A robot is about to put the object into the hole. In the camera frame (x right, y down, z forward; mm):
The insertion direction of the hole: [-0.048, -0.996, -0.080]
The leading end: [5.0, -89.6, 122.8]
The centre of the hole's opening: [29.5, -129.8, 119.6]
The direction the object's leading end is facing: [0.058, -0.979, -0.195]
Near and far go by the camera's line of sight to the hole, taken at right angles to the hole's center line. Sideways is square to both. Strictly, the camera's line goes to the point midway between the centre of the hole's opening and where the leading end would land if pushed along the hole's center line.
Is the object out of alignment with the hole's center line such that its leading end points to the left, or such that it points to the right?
Right
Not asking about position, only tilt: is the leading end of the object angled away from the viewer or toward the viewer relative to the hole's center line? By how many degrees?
Toward, 6°
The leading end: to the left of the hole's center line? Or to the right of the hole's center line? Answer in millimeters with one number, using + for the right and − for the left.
-26
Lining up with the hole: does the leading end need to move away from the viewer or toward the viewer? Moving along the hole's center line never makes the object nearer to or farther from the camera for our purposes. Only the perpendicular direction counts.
Away
